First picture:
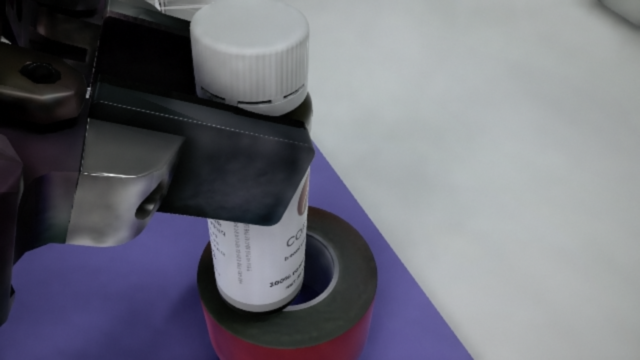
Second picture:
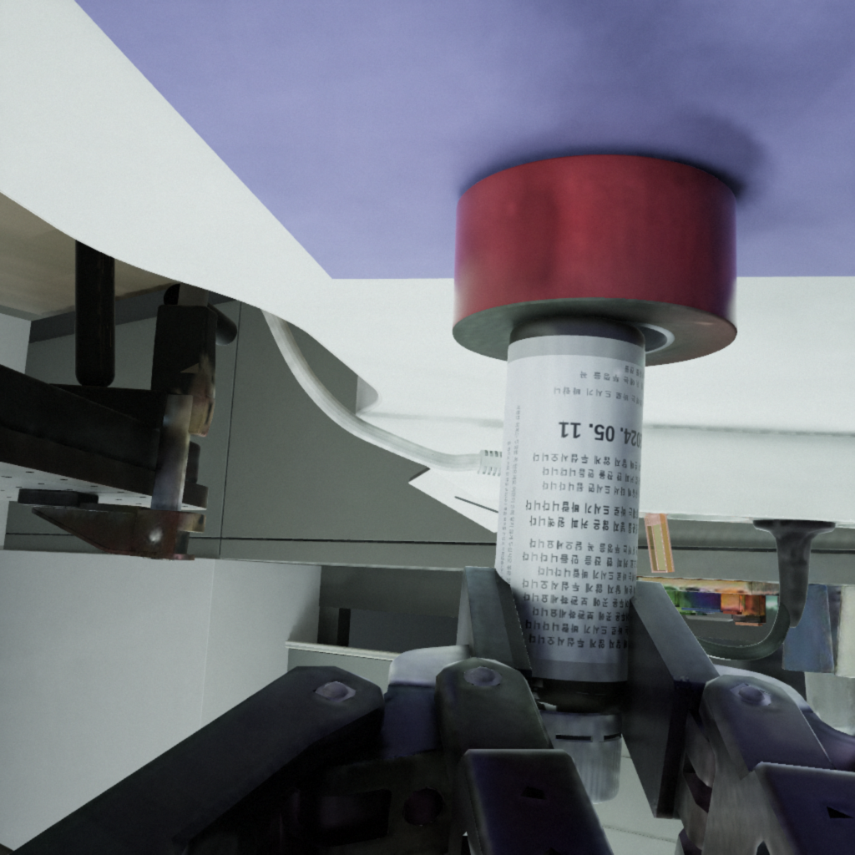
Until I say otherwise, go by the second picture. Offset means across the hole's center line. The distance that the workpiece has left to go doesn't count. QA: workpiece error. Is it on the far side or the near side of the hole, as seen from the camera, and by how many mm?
Near side, 9 mm
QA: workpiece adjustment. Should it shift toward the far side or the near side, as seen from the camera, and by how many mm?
Far side, 9 mm
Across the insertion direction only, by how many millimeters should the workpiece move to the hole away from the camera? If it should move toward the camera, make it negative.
+9 mm
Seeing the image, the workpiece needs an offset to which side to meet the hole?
The right
